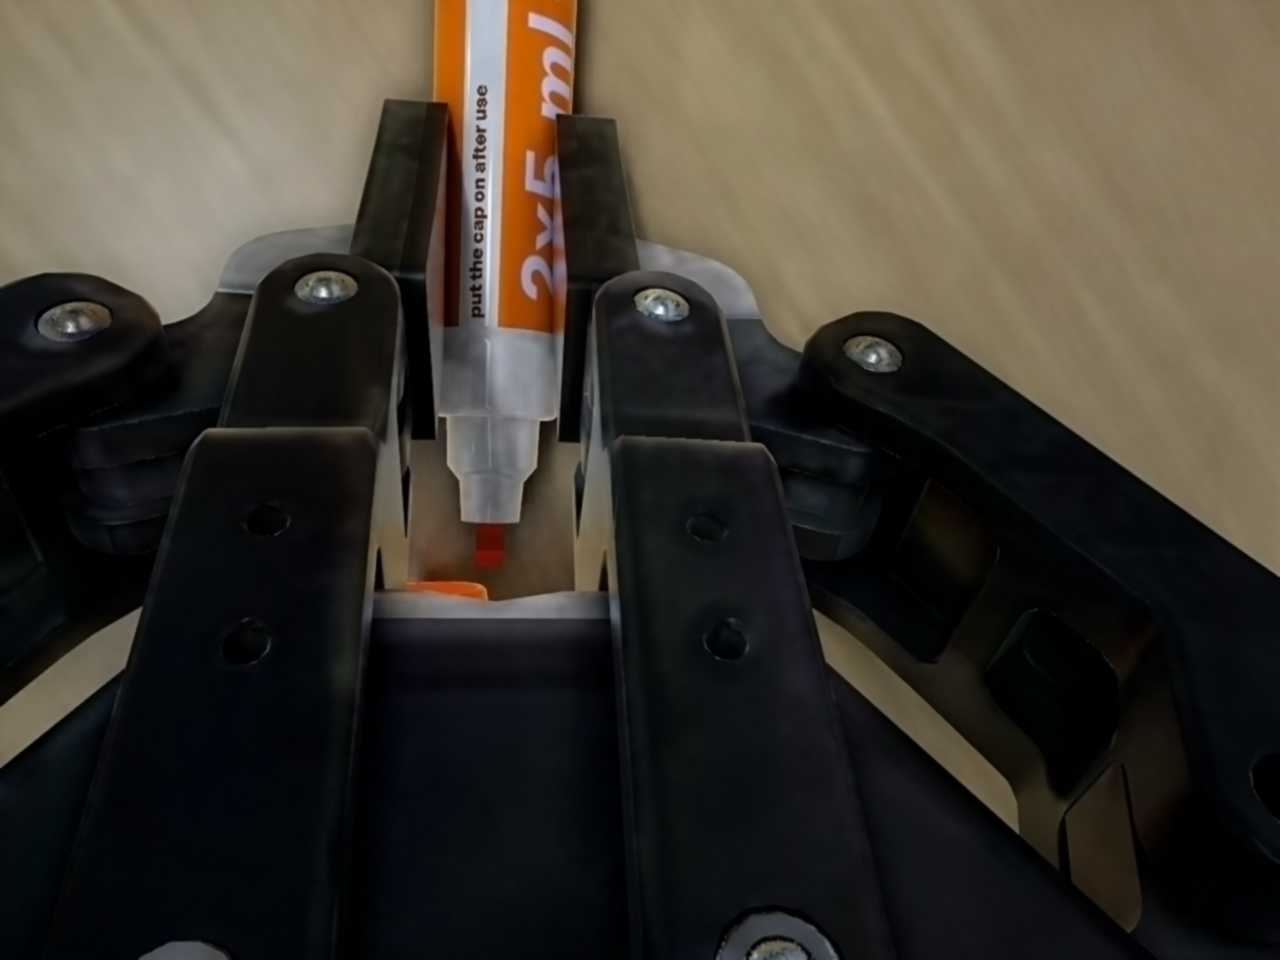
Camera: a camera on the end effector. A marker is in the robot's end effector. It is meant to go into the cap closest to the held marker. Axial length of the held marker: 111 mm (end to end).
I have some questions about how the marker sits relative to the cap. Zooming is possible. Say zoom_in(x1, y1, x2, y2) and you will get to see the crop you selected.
zoom_in(340, 370, 680, 710)
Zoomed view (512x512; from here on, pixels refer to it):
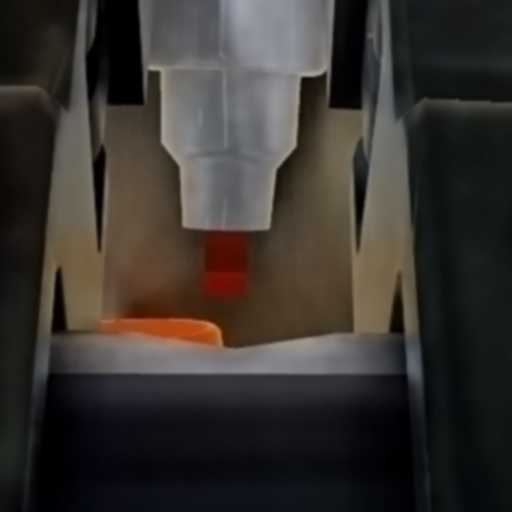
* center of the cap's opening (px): (128, 330)
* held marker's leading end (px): (224, 297)
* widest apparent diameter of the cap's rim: 158 px
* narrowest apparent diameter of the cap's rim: 20 px
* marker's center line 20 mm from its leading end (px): (231, 61)
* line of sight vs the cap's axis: 83°
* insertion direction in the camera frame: [0.02, 1.00, 0.02]
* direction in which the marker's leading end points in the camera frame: [-0.04, 1.00, 0.02]
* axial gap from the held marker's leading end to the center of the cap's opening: 2.3 mm
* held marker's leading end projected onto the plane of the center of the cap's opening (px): (224, 323)
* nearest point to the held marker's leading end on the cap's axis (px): (128, 302)
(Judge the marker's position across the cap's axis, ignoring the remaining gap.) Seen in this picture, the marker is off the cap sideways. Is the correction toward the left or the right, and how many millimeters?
Toward the left, 7.9 mm
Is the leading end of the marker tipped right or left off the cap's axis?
left
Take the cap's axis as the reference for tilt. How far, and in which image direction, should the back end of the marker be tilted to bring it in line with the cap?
3° to the left
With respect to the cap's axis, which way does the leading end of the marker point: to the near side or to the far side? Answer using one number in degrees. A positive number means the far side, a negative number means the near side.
1
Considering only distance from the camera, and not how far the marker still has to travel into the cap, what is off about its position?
It is too far from the camera
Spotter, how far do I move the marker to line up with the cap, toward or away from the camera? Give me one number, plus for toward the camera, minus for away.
+1.4 mm
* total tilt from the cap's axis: 3°
